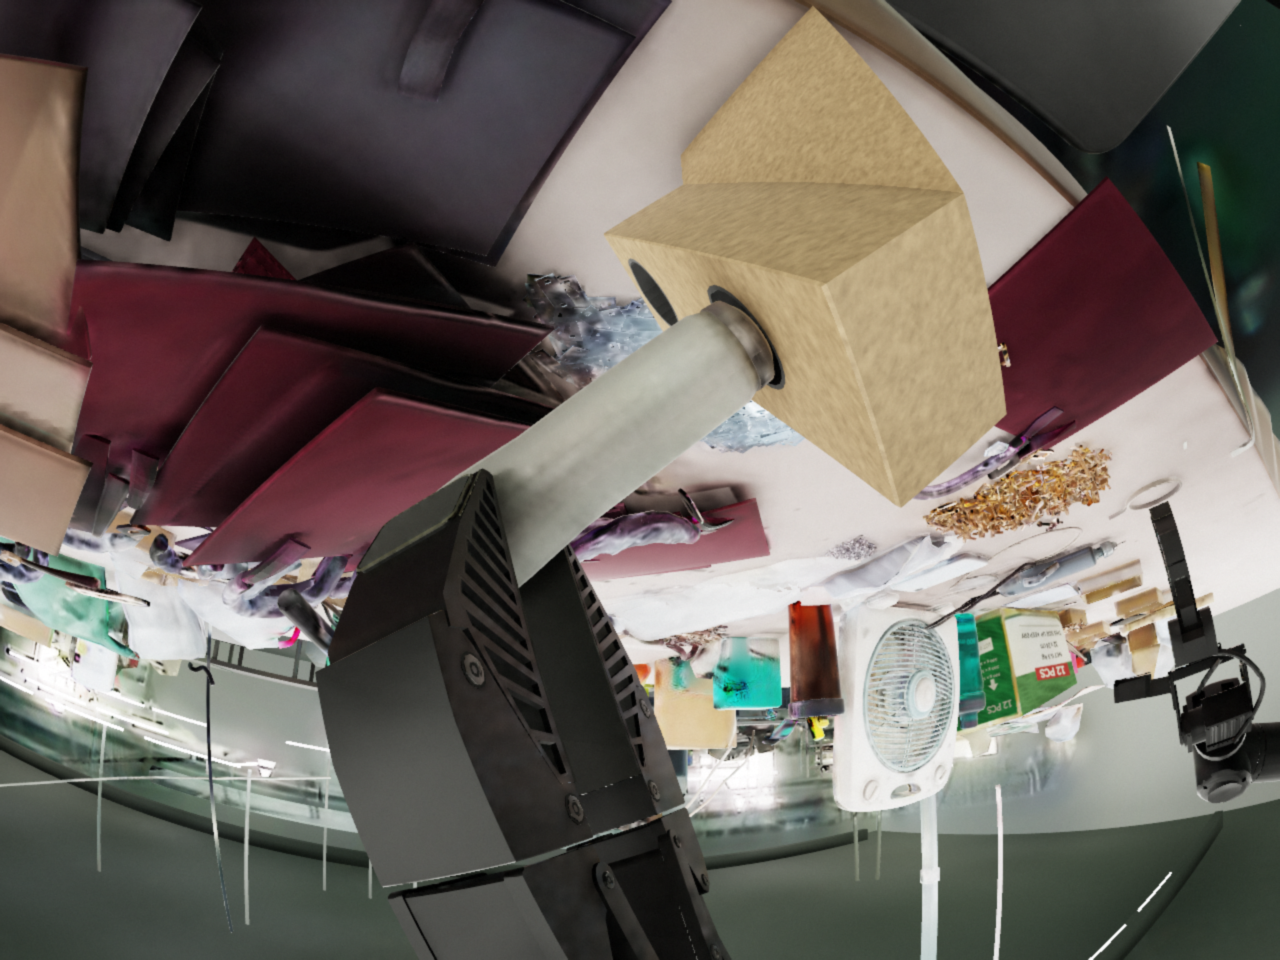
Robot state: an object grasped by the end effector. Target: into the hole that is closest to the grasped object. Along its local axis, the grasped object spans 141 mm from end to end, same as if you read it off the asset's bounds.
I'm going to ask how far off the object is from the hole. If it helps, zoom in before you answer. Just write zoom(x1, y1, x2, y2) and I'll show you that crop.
zoom(380, 170, 900, 690)
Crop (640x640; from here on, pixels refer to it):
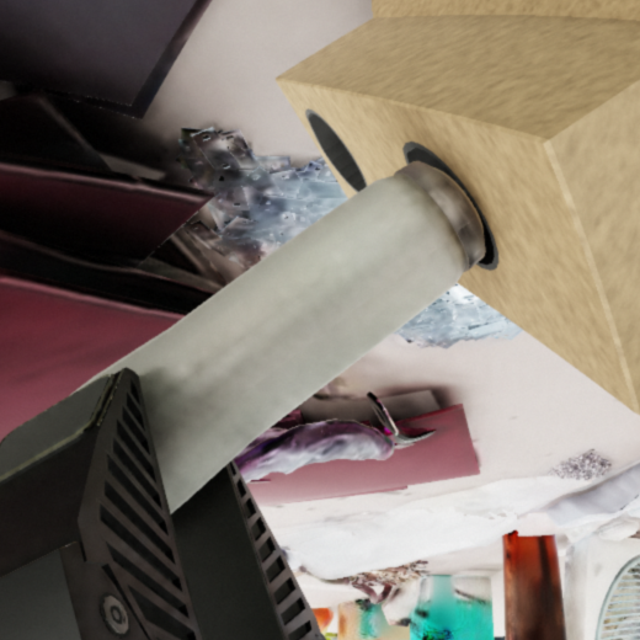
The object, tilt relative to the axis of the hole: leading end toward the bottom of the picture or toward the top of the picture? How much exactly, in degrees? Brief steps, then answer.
Leading end at (456, 203)
50 mm back along its center line: (248, 356)
If it were straight, that would be at (245, 353)
The difference has a component of 4.1 px toward the bottom of the picture
At about 5.29 px/mm, that's 4.1 / 5.29 = 0.8 mm
Its tail end leans asin(0.8 / 50) = 1° that way, so its leading end points toward the top of the picture
Answer: Up, 1°
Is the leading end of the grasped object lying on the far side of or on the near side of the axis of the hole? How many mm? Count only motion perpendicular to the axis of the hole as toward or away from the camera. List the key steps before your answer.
Leading end at (456, 203), hole at (449, 206)
Gap along the axis ≈ 1.0 mm
Pushed straight in, it lands at (460, 200)
Its miss has a component of 13.1 px to the near side
Scale that way ≈ 1.47 px/mm
Offset = 13.1 / 1.47 = 8.9 mm
Answer: Near side, 8.9 mm
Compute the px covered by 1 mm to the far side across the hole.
1.4
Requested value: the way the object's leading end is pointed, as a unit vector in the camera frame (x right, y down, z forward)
[0.80, -0.60, -0.01]
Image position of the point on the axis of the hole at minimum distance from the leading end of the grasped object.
(445, 209)
